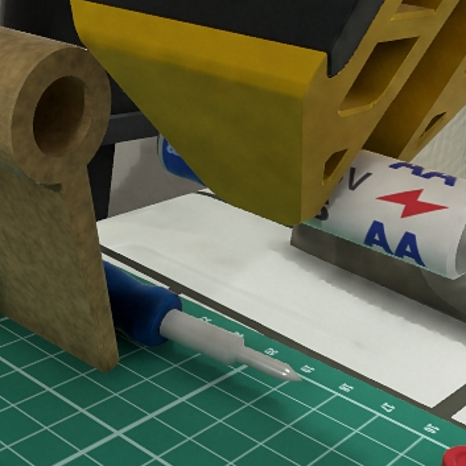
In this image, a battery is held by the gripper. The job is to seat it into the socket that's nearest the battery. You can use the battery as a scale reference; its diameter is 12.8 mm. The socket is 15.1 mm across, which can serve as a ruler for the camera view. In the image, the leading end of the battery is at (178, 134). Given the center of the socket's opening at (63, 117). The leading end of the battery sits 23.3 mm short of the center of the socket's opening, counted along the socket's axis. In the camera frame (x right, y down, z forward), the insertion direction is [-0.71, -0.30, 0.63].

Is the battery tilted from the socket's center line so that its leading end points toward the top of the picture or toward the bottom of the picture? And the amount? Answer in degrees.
up, 1°
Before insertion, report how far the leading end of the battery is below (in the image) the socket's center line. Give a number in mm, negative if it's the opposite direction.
-3.2
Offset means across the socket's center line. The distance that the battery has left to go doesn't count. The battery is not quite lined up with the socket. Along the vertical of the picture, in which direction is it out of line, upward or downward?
Upward
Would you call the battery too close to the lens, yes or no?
No
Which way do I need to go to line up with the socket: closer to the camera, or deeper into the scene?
Closer to the camera.
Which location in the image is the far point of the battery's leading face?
(199, 141)
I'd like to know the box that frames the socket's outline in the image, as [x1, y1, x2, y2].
[33, 75, 92, 157]
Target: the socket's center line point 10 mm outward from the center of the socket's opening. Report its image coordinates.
(104, 130)
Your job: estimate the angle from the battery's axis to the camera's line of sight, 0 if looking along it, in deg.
55°
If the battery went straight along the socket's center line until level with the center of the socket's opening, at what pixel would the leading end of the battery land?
(78, 103)
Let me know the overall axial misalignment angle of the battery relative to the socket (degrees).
1°
